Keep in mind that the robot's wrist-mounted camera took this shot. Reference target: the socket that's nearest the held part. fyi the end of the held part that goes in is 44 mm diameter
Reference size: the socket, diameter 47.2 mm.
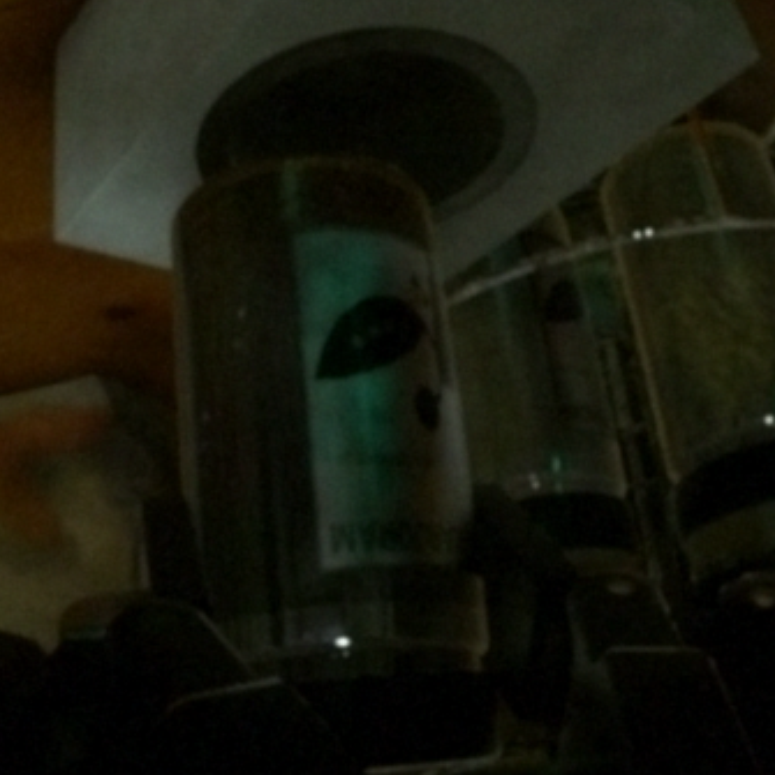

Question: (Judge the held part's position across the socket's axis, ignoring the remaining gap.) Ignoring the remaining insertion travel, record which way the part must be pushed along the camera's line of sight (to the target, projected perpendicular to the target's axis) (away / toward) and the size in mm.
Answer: Toward, 5.7 mm

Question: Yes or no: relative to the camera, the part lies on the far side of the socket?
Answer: Yes

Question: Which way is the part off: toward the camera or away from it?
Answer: Away from the camera, 5.7 mm.

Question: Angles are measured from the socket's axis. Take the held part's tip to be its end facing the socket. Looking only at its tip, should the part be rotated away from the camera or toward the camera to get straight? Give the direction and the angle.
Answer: Away from the camera, 4.0°

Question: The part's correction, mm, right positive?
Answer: 13.5 mm

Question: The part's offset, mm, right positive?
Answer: -13.5 mm

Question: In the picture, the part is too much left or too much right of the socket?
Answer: Too much left
